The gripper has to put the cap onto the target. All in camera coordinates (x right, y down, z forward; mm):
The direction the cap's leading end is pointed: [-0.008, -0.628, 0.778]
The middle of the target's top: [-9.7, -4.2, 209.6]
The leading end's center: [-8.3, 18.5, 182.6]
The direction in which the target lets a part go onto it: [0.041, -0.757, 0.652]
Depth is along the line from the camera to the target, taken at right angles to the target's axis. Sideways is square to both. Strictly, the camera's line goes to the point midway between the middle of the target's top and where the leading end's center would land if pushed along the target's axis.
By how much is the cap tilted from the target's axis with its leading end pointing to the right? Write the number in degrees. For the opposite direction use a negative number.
-2

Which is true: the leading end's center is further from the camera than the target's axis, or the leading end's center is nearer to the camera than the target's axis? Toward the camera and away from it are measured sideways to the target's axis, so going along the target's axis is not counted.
Nearer

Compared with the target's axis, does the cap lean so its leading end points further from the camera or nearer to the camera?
Further
